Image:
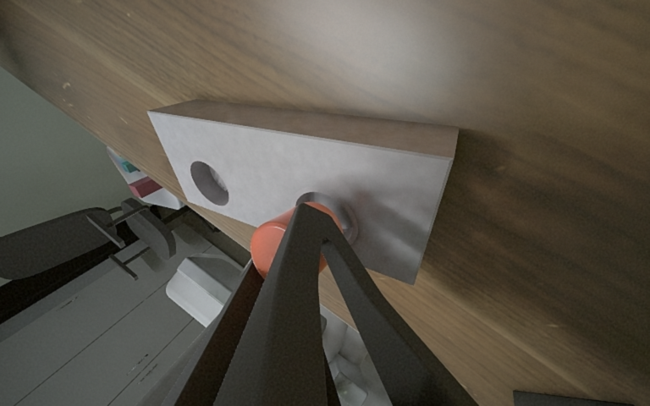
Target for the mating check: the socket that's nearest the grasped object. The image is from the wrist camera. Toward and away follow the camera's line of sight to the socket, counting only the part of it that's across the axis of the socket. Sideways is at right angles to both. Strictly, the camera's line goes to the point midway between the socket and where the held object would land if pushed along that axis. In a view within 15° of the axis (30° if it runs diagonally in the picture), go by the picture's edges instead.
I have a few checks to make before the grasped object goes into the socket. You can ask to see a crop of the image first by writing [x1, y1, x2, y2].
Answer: [260, 160, 380, 280]
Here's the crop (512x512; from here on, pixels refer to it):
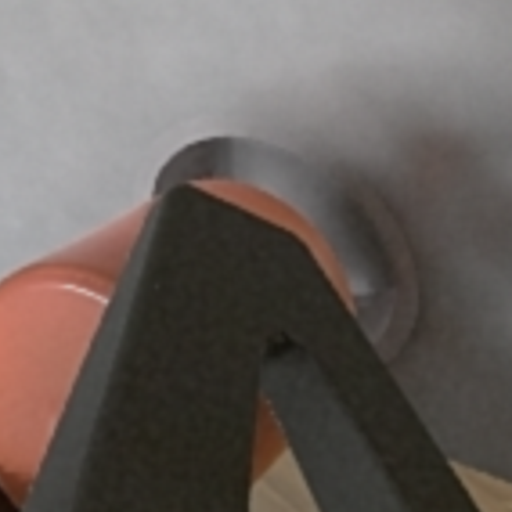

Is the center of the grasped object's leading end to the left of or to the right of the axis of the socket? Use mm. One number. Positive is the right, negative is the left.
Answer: 1

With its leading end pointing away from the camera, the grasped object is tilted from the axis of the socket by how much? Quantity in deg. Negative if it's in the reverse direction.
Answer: 15.4

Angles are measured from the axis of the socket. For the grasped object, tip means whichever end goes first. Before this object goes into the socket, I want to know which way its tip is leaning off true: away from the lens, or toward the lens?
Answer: Away from the lens

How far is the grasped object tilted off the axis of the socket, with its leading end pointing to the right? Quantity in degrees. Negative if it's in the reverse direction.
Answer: 8.2

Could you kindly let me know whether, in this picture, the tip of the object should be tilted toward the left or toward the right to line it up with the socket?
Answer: The tip should be tilted toward the left.

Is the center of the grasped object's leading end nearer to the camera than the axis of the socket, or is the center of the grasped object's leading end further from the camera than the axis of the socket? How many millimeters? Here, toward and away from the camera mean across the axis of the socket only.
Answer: nearer, 2 mm

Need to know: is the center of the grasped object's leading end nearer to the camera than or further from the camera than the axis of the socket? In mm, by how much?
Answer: nearer, 2 mm
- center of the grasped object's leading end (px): (232, 307)
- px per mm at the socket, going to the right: 9.1
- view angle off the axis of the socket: 48.1 degrees
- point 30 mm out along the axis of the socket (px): (107, 452)

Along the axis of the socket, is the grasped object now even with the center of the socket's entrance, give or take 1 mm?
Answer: no
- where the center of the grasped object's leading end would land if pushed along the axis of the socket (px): (277, 251)
